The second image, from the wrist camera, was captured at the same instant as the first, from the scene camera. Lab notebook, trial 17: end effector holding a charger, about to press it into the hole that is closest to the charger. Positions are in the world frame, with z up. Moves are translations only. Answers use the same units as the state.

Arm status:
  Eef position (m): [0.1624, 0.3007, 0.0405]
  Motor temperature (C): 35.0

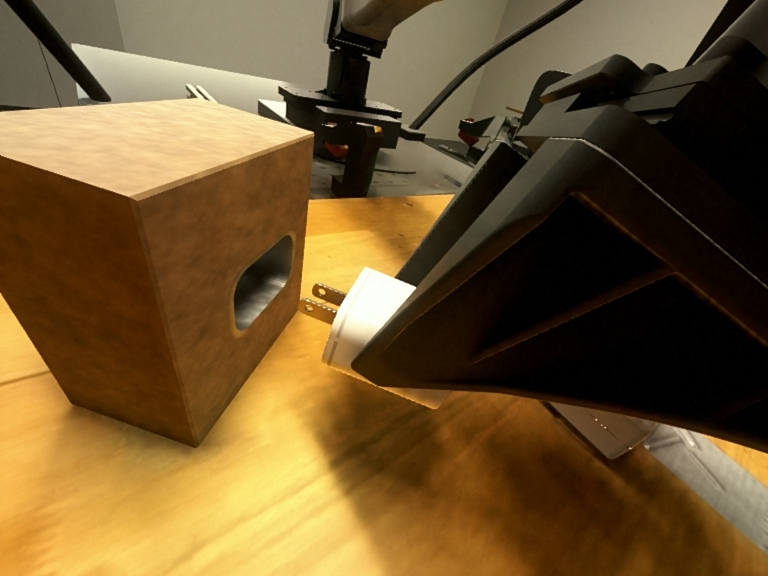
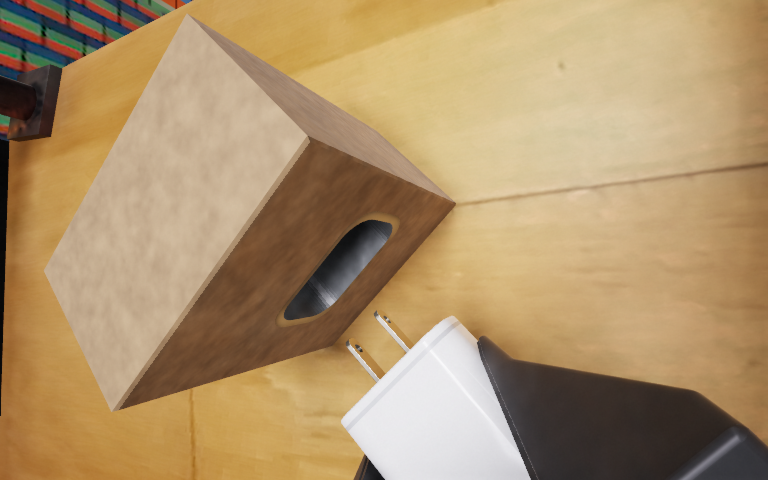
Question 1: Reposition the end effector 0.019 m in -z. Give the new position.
[0.1624, 0.3007, 0.0215]
